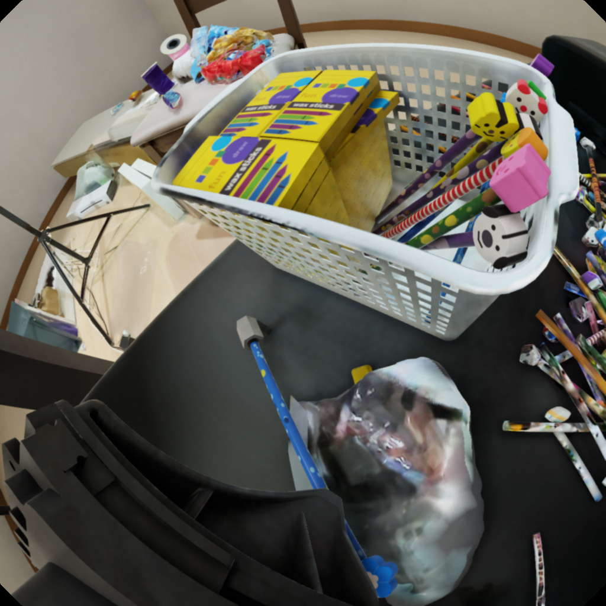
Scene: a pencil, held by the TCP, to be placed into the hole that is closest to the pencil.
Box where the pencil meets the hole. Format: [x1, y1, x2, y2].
[200, 300, 300, 400]
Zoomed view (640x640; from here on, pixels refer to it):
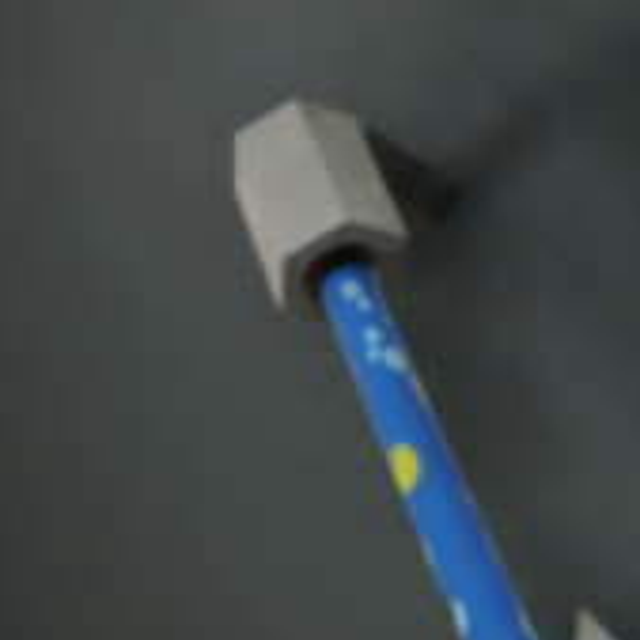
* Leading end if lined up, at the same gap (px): (348, 286)
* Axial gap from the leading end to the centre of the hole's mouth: 2.1 mm
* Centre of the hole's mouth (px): (344, 275)
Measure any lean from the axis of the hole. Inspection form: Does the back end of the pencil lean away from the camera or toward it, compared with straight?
The back end leans 6.9° toward the camera.
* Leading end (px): (347, 286)
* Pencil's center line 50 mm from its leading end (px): (466, 565)
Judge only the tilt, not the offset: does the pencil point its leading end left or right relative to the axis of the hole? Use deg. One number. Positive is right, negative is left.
0.1
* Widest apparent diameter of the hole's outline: 84 px
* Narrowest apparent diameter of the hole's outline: 57 px
